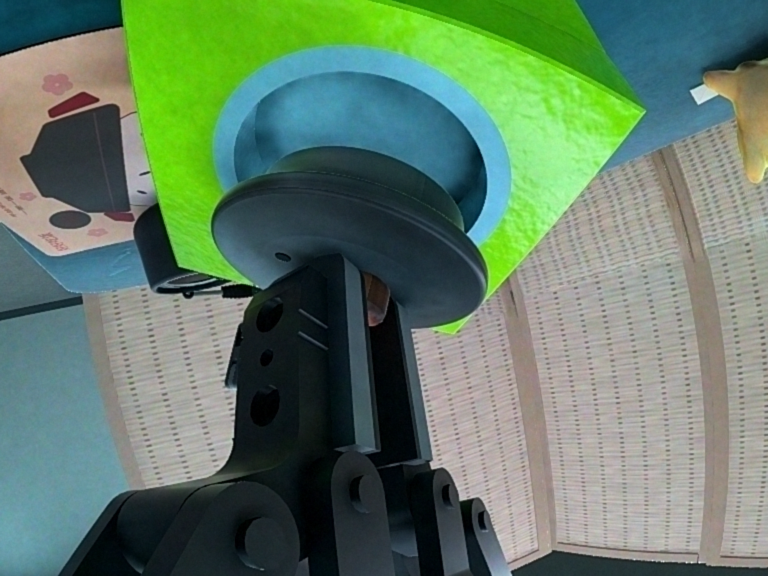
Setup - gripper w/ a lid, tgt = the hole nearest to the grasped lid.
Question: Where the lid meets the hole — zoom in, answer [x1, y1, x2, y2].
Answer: [150, 0, 580, 430]
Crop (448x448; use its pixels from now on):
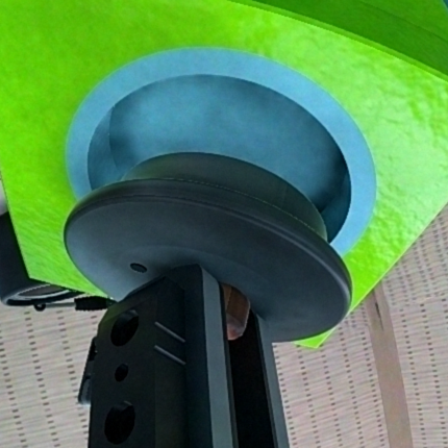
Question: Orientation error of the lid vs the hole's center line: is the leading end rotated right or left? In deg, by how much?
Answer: 3° right
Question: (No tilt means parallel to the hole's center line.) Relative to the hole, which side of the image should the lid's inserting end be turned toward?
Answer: Left
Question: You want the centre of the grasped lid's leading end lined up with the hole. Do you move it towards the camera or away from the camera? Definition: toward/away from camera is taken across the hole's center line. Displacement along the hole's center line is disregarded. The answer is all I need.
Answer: towards
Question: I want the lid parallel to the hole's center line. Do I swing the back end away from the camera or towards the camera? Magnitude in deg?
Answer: 10° towards
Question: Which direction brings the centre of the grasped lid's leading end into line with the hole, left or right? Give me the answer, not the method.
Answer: left
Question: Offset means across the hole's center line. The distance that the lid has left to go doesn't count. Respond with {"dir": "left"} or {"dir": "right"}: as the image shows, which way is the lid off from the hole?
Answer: {"dir": "right"}
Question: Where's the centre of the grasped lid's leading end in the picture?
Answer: [218, 227]
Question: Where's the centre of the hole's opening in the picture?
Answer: [214, 196]
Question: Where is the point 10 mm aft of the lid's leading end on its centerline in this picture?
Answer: [207, 265]
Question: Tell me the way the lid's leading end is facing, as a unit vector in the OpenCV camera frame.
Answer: [0.21, -0.89, 0.40]
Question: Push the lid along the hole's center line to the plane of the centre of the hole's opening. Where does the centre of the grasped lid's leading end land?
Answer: [223, 206]
